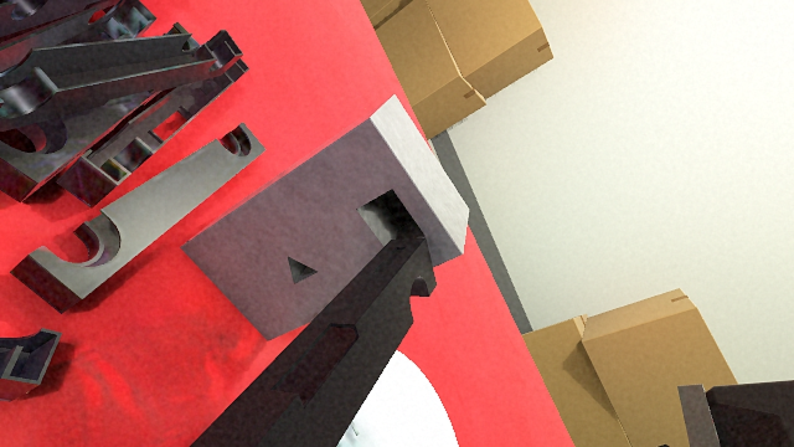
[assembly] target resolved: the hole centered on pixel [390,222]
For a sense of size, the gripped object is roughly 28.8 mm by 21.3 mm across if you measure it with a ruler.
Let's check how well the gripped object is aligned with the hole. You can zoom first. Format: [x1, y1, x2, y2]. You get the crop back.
[270, 117, 600, 447]
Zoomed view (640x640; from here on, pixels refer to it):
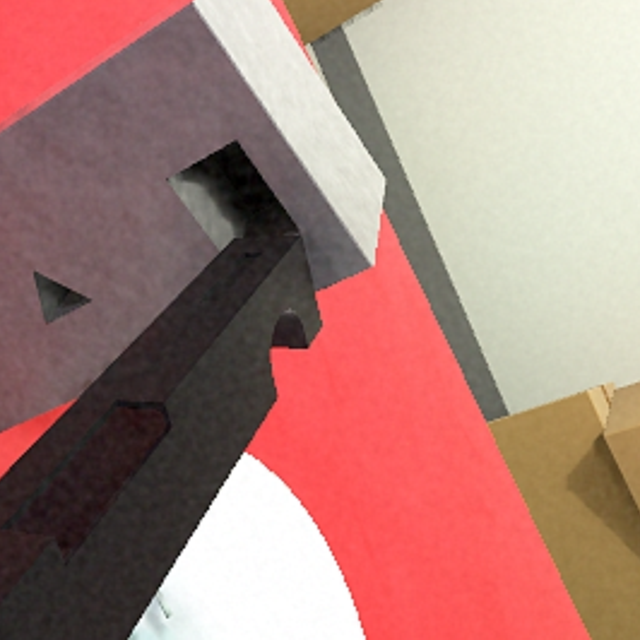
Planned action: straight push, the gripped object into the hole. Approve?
No. Swing the gripped object's rear end 12 deg right, pivoting on its leading end. Twist it 19 deg counterclockwise, as seen from its rear end. Move the gripped object 19.8 mm left and 15.4 mm towards the camera. Then slide it straight in.
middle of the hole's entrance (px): (233, 205)
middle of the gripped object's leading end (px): (278, 281)
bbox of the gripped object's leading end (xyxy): [233, 234, 323, 325]
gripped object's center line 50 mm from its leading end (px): (200, 381)
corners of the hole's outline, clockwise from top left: (166, 179), (236, 139), (301, 231), (230, 266)
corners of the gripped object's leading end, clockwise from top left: (233, 238), (301, 234), (323, 325), (256, 325)
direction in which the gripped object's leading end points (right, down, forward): [0.40, -0.39, 0.83]
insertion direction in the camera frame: [0.21, -0.47, 0.86]
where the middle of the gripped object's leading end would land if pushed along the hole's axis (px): (281, 272)
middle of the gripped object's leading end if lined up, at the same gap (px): (229, 213)
